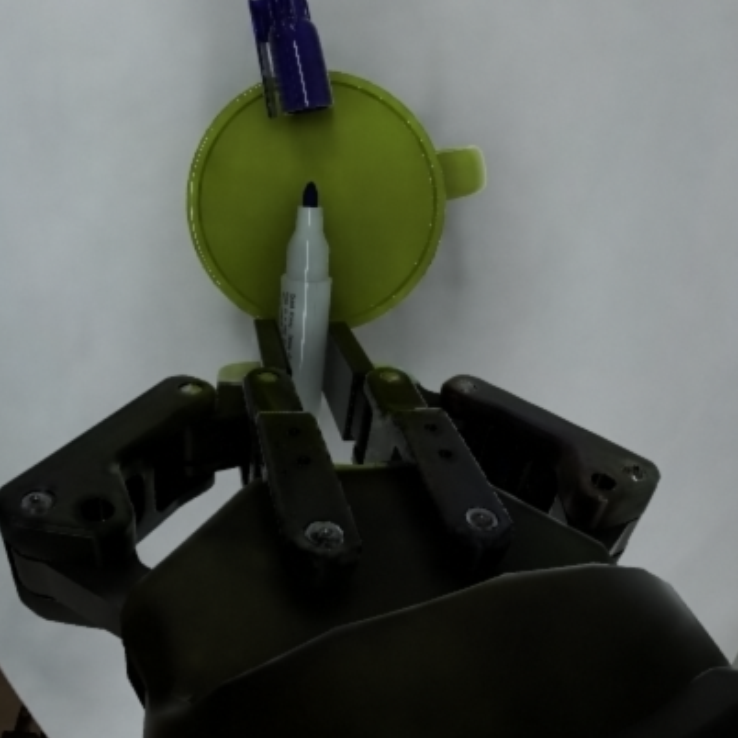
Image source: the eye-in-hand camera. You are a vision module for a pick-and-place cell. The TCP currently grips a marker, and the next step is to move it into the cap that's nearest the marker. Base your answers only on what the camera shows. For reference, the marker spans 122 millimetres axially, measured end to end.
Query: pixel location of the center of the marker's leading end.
x=311, y=181
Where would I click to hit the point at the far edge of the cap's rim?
x=308, y=112
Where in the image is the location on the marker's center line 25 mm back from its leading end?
x=307, y=265
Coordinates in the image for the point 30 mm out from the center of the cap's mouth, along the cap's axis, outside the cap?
x=326, y=210
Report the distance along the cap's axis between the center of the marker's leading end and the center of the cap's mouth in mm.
21 mm
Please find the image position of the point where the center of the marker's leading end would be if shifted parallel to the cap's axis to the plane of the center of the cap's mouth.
x=298, y=111
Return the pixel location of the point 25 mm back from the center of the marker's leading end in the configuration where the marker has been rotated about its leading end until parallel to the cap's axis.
x=324, y=264
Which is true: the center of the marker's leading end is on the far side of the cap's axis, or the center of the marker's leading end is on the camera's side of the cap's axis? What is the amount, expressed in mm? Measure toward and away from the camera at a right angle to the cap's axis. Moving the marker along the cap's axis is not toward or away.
Unclear from this view: probably between 21 mm to the camera's side and 2 mm to the far side. A closer look or another angle would help.
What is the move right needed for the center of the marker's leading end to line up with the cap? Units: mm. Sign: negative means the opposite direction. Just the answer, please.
3
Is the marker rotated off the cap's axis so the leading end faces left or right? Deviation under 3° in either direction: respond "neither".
Right
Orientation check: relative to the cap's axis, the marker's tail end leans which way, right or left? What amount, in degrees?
12° left
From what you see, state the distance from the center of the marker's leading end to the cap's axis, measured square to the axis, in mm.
3
